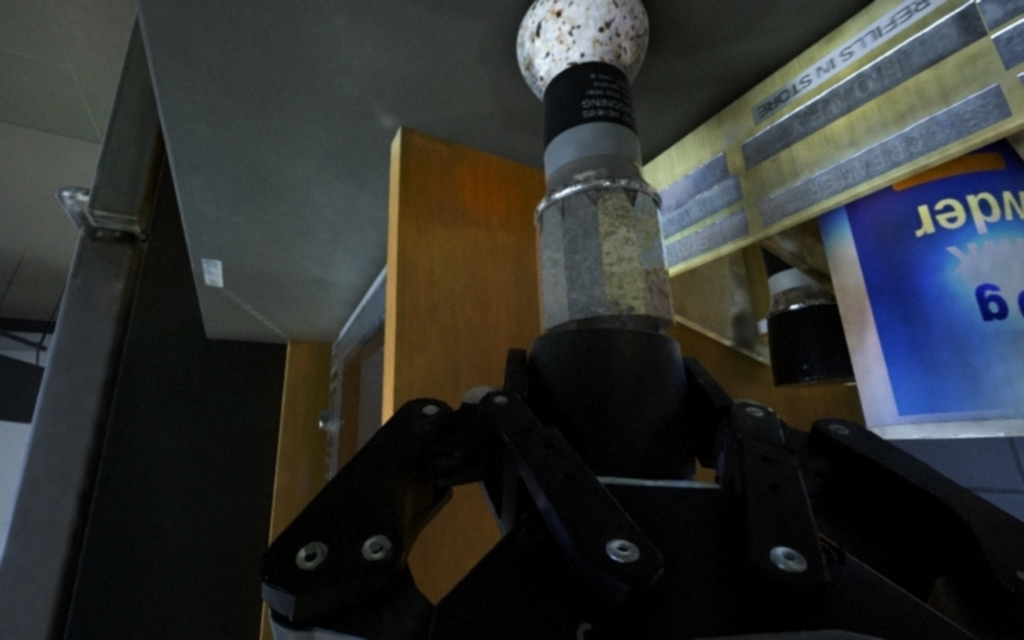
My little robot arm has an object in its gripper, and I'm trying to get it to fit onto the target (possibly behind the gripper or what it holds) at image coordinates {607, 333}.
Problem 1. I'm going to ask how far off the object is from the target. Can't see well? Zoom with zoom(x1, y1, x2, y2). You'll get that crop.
zoom(420, 210, 690, 480)
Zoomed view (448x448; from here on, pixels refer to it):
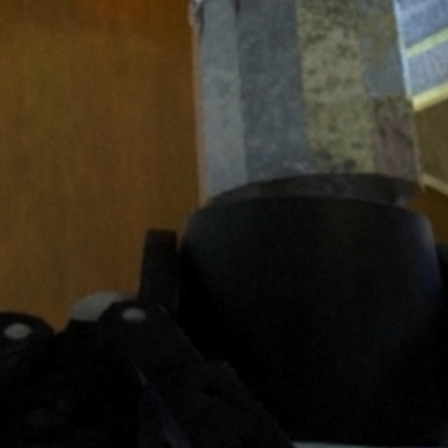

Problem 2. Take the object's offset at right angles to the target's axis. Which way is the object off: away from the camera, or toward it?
toward

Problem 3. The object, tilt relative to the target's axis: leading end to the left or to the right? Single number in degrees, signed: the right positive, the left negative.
5

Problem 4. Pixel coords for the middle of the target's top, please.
(310, 204)

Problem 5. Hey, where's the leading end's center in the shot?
(303, 222)

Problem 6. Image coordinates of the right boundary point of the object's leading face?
(429, 222)

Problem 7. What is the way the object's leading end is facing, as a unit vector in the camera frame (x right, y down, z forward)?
[0.05, -0.97, 0.25]

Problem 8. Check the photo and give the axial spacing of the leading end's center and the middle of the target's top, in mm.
6.2

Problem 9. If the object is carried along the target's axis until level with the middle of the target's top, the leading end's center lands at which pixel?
(300, 194)

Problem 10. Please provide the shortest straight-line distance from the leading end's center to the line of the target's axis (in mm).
10.1
